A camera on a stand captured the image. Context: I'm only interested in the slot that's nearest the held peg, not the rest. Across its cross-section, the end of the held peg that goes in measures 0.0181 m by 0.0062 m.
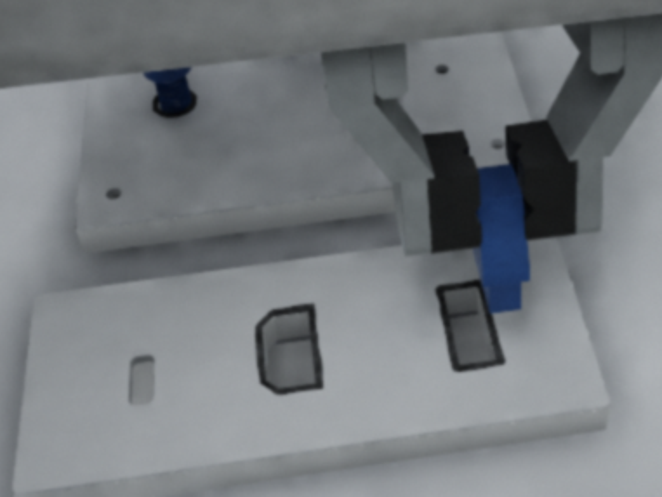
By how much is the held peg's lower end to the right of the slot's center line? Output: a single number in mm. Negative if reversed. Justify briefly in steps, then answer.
Bottom at [496, 280], slot at [468, 324]
Gap along the axis ≈ 8.9 mm
Pushed straight in, it lands at [495, 307]
Its miss has a component of 26.7 px to the right
Scale that way ≈ 4.9 px/mm
Offset = 26.7 / 4.9 = 5.4 mm
So: +5.4

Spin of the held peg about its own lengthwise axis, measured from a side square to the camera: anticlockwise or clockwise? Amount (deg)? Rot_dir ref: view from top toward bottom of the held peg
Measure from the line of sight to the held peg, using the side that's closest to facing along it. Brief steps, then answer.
Across its bottom, its midline runs from [481, 282] to [511, 278]
Square to the camera, that would run from [480, 280] to [511, 280]
So it's rolled about 11° anticlockwise
So: Anticlockwise, 11°

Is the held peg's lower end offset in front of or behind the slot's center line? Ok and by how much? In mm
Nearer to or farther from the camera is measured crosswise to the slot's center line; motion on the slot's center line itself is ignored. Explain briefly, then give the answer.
Bottom at [496, 280], slot at [468, 324]
Gap along the axis ≈ 8.9 mm
Pushed straight in, it lands at [495, 307]
Its miss has a component of 17.0 px away from the viewer
Scale that way ≈ 3.91 px/mm
Offset = 17.0 / 3.91 = 4.3 mm
So: Behind, 4.3 mm

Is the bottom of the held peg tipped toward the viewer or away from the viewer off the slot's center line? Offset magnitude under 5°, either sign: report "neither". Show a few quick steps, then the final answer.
Bottom at [496, 280]
20 mm back along its center line: [495, 203]
If it were straight, that would be at [498, 212]
The difference has a component of 9.4 px away from the viewer
At about 3.88 px/mm, that's 9.4 / 3.88 = 2.4 mm
Its top leans asin(2.4 / 20) = 7° that way, so its bottom points toward the viewer
So: Toward

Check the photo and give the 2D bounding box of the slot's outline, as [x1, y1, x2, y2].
[442, 285, 496, 365]

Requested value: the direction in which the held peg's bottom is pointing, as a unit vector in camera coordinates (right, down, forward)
[0.06, 0.79, 0.61]

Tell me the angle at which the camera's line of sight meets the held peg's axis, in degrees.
46°
